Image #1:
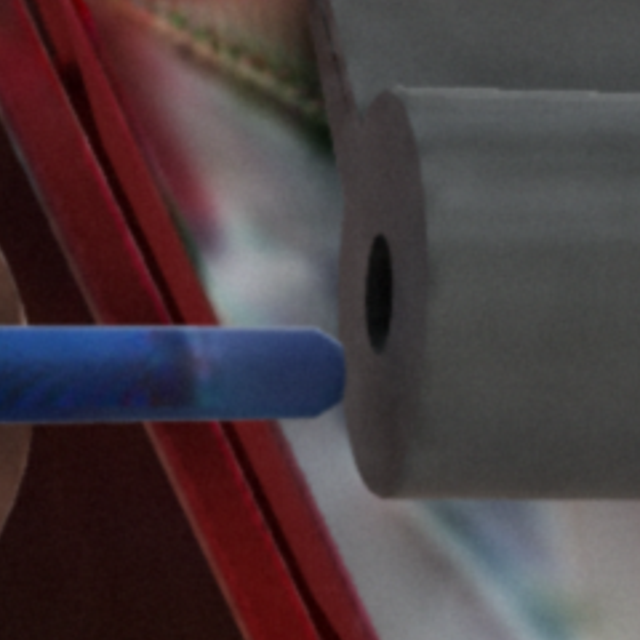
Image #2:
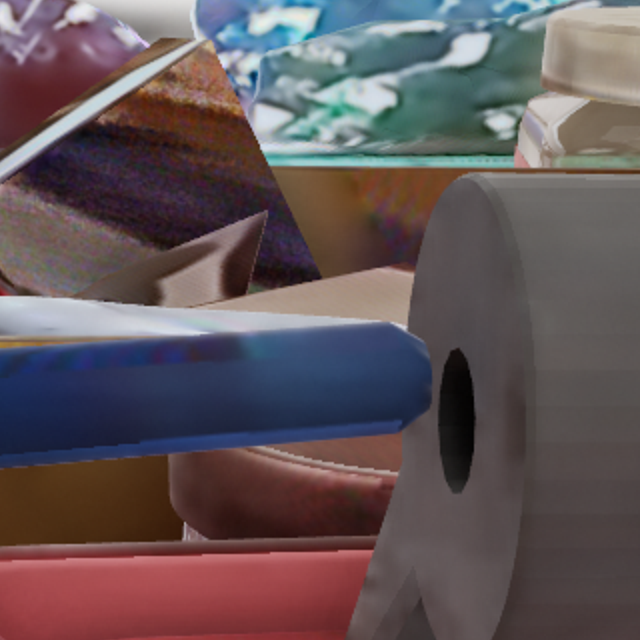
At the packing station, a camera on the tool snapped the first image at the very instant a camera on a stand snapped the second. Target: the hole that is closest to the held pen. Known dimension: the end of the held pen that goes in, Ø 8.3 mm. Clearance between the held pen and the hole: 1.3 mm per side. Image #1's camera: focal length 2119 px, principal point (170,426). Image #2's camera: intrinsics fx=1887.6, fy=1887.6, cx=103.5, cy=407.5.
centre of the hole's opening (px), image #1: (378,294)
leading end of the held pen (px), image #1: (341,372)
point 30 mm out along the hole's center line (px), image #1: (43,289)
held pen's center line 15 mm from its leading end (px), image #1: (168,373)
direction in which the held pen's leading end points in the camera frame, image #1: [1.00, -0.01, 0.04]
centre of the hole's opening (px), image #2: (456,421)
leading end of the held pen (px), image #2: (424,375)
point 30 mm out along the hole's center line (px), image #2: (53,420)
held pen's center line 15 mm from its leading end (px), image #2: (211,392)
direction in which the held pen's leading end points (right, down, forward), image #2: [1.00, -0.08, 0.06]
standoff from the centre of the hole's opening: 0.0044 m
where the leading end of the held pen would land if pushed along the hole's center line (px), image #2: (486,375)
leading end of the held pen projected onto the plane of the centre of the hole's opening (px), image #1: (391,373)
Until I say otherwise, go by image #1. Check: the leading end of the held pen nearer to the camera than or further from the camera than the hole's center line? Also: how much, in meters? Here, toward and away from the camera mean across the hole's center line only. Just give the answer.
0.0056 m nearer
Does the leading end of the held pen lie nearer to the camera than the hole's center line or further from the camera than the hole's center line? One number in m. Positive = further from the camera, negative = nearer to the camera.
-0.0056
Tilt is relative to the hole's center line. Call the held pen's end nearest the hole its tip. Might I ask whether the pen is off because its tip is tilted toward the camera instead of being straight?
Yes
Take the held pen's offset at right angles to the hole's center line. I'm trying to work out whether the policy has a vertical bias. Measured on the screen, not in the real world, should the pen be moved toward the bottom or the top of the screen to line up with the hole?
Top
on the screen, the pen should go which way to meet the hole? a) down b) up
b
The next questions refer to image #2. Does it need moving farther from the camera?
Yes.
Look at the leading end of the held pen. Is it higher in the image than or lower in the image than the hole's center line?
higher
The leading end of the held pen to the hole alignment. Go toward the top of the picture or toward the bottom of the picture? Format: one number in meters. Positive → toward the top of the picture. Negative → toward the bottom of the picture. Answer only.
-0.0033
